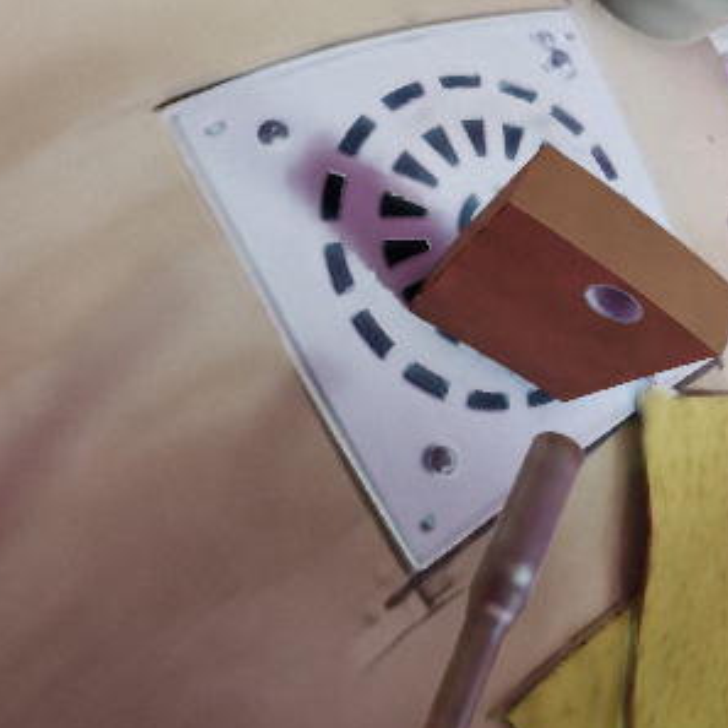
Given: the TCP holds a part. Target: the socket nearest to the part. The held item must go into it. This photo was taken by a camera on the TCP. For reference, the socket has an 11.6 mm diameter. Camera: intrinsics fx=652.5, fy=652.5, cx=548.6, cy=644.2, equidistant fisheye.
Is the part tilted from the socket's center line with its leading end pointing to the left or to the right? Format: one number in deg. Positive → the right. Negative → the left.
-1
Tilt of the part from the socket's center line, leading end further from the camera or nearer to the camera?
further
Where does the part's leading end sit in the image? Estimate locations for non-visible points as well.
[560, 445]
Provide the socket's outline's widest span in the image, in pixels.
55 px
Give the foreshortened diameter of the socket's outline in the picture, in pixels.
28 px
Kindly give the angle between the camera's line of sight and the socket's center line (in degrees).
58 degrees
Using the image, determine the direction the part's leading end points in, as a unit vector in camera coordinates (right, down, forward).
[0.35, -0.92, 0.19]
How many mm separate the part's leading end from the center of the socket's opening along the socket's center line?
34.6 mm
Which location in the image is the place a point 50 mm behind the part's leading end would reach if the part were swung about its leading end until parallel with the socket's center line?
[458, 681]
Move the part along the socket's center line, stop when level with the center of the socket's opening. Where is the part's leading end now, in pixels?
[622, 309]
